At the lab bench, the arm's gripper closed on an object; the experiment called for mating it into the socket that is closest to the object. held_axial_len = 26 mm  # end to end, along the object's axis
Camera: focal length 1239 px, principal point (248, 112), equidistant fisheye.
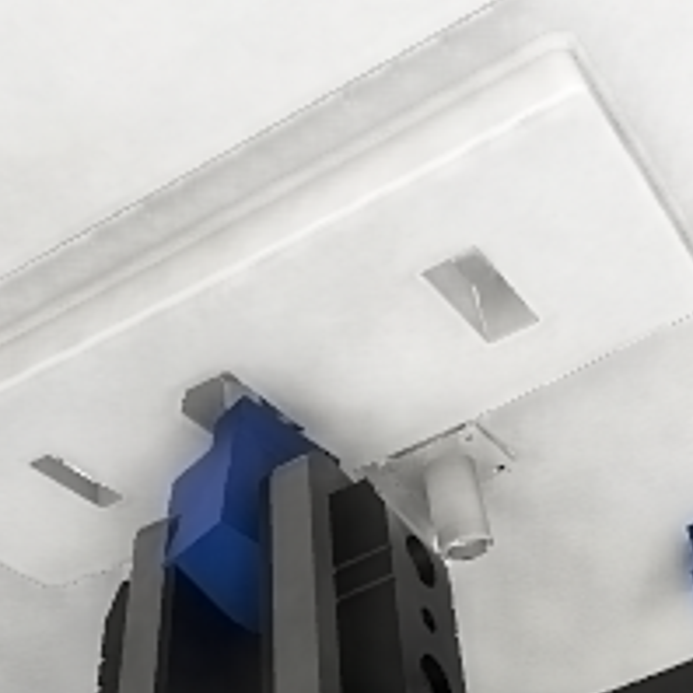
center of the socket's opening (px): (236, 417)
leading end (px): (273, 445)
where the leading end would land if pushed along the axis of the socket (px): (269, 411)
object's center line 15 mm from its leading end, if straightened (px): (286, 545)
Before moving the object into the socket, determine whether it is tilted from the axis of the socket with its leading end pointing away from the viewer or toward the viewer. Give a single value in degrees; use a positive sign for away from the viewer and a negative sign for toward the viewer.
18
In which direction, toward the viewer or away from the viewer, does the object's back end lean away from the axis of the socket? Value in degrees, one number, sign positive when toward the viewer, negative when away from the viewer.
18
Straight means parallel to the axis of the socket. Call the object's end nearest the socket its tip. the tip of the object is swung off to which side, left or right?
right
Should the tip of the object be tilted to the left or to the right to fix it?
The tip should be tilted to the left.
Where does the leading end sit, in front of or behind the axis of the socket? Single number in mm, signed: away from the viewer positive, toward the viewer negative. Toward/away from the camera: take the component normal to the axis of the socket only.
-0.5
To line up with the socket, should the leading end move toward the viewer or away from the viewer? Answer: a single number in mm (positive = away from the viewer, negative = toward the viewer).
0.5
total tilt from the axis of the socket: 20 deg
